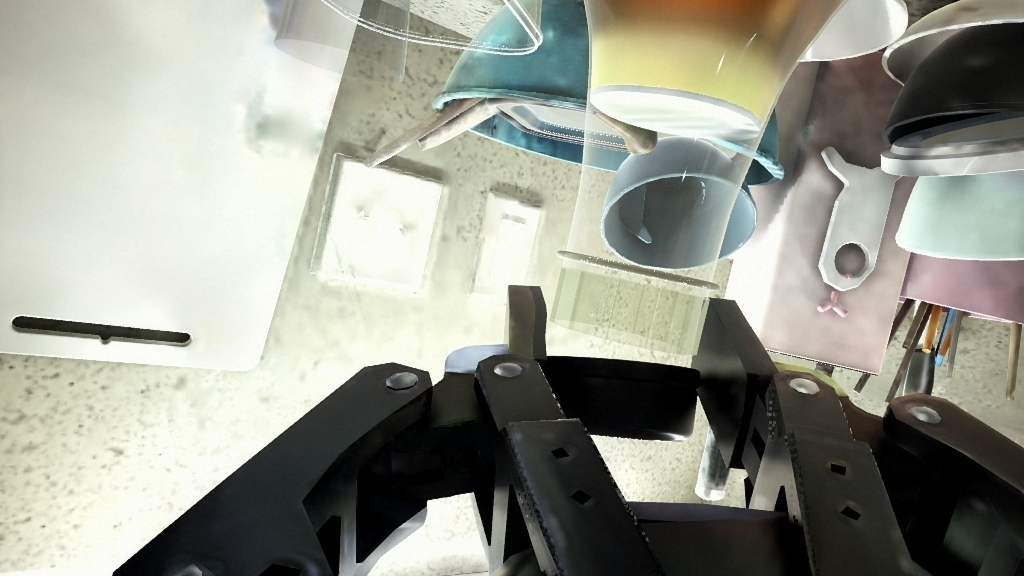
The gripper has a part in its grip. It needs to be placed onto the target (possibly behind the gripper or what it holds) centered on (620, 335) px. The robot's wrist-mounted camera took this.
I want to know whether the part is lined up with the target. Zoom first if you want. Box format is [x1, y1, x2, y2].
[470, 250, 760, 540]
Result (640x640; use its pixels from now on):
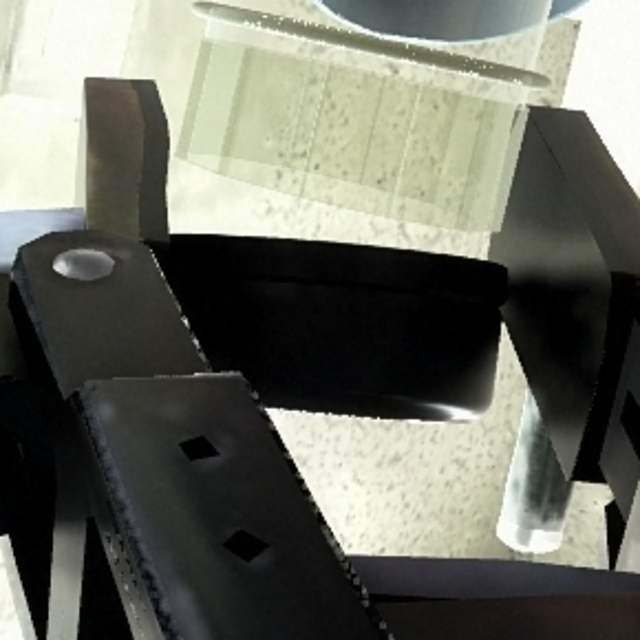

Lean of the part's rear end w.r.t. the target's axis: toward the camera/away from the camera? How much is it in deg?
Toward, 11°

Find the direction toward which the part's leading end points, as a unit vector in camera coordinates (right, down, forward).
[0.09, -0.98, 0.16]

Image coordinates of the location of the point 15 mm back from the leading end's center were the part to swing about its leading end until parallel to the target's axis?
[284, 389]

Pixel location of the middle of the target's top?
[331, 189]

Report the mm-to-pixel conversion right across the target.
9.6

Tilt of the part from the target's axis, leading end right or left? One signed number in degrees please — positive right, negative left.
-9

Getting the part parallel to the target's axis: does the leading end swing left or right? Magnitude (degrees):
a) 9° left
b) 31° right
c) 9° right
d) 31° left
c

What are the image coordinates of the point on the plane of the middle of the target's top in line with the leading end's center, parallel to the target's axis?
[331, 189]

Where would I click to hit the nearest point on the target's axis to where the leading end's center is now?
[316, 252]

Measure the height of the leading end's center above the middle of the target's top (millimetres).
6.9 mm

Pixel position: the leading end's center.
[316, 253]

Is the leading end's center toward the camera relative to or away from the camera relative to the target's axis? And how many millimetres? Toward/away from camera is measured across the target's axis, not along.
Unclear from this view: somewhere between 3.0 mm toward and 9.0 mm away. I'd look again from closer, or from another side.

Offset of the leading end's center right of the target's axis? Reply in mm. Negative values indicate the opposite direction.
0.0

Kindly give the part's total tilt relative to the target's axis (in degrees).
14°
